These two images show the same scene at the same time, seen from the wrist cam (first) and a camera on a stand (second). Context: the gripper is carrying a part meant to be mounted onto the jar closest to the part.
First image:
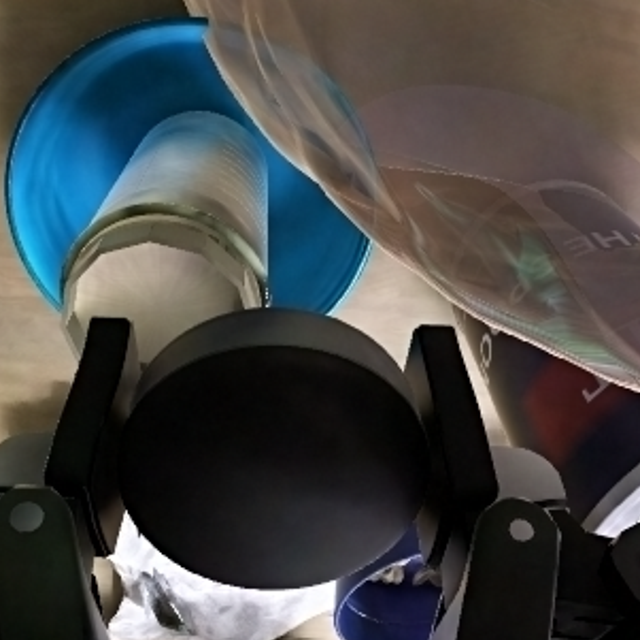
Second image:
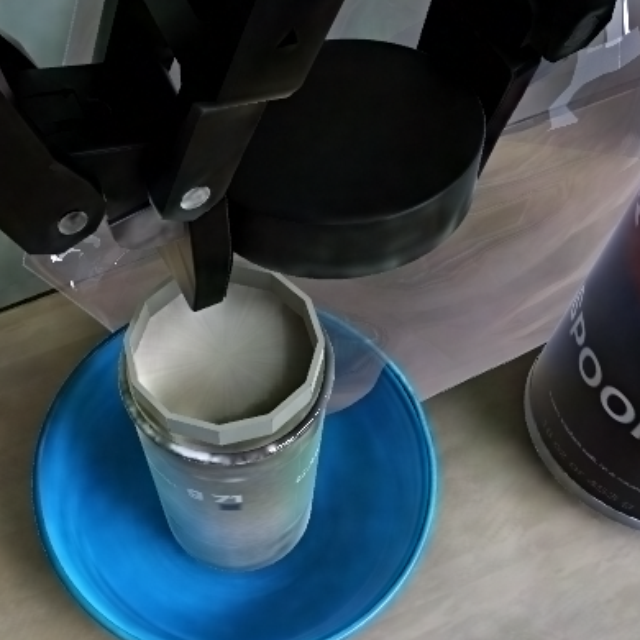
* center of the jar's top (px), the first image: (156, 328)
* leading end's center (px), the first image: (273, 440)
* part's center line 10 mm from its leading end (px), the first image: (273, 477)
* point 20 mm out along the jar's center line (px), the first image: (141, 384)
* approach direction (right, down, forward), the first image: [0.02, -0.53, 0.85]
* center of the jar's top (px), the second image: (222, 339)
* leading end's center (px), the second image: (333, 178)
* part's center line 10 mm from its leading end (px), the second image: (334, 133)
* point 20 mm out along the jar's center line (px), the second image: (217, 285)
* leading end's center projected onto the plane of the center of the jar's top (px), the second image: (321, 290)
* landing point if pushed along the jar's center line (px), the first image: (272, 328)
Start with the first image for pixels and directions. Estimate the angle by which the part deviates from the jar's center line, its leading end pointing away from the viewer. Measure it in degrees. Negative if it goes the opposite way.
7
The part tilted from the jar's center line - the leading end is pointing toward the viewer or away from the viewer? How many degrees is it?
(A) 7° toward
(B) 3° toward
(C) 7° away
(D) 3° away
C
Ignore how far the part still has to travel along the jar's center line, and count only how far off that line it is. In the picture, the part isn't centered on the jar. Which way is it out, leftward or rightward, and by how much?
Rightward, 25 mm
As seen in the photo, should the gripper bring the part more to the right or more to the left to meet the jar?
It should bring it more to the left.
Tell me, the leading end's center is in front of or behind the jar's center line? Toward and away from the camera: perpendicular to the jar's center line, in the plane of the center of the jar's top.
in front
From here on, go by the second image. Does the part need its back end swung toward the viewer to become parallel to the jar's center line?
yes
